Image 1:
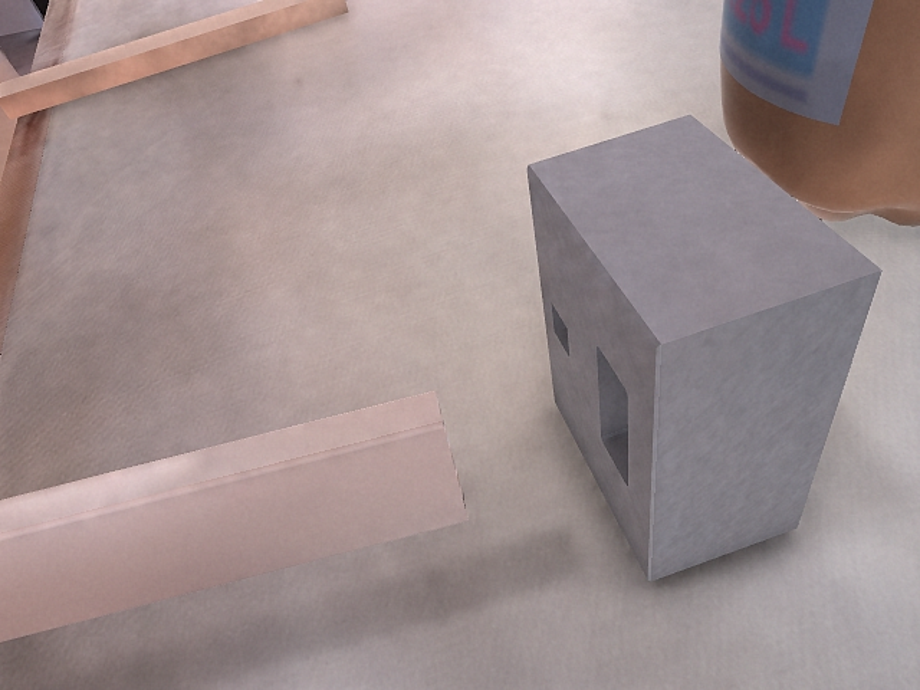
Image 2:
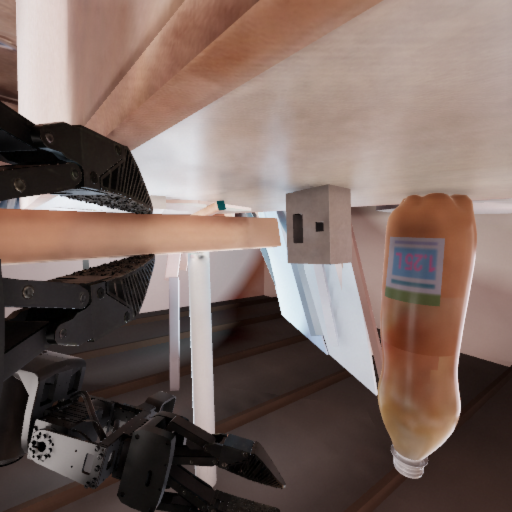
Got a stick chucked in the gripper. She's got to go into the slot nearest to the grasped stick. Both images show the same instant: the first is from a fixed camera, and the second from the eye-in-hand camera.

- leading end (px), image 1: (452,457)
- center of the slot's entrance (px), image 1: (613,419)
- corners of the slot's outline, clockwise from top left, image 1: (596,343), (627,393), (628,488), (601,439)
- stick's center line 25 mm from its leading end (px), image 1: (323,490)
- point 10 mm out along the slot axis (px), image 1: (565,435)
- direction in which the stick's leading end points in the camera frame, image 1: [0.97, -0.24, 0.03]
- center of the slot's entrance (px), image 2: (297,228)
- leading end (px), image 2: (275,232)
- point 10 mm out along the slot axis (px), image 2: (291,228)
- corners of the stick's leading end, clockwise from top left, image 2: (269,220), (277,217), (281,245), (273,247)
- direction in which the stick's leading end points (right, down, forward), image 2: [0.71, -0.07, 0.70]
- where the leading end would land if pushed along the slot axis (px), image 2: (298,233)
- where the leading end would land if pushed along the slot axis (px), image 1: (612,403)

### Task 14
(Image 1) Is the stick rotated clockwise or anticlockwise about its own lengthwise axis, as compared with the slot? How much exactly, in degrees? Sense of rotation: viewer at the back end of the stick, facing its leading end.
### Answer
anticlockwise, 7°

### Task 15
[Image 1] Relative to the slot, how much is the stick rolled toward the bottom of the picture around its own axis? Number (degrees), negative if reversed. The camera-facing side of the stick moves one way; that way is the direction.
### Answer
-7

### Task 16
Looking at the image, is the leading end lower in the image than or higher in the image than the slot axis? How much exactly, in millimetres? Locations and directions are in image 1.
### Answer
higher, 2.9 mm

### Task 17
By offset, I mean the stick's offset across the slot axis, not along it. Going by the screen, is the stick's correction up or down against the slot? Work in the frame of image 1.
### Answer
The correction is down on the screen.

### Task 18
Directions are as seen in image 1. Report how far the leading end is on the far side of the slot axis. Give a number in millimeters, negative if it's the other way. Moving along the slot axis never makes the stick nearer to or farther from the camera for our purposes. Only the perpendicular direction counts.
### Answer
-3.7

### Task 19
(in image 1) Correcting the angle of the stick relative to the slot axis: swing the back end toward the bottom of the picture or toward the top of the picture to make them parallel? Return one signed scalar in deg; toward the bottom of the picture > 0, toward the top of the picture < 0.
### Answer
5

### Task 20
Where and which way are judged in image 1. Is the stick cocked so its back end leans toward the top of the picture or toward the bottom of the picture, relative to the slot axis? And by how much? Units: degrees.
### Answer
up, 5°

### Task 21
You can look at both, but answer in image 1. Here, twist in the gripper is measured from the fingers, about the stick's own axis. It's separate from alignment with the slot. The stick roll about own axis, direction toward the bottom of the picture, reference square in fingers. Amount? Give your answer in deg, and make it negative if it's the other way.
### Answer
-11

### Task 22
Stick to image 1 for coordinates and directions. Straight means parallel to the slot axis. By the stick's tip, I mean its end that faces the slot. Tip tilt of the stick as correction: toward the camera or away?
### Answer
As correction, the tip should be tilted 2° away from the camera.
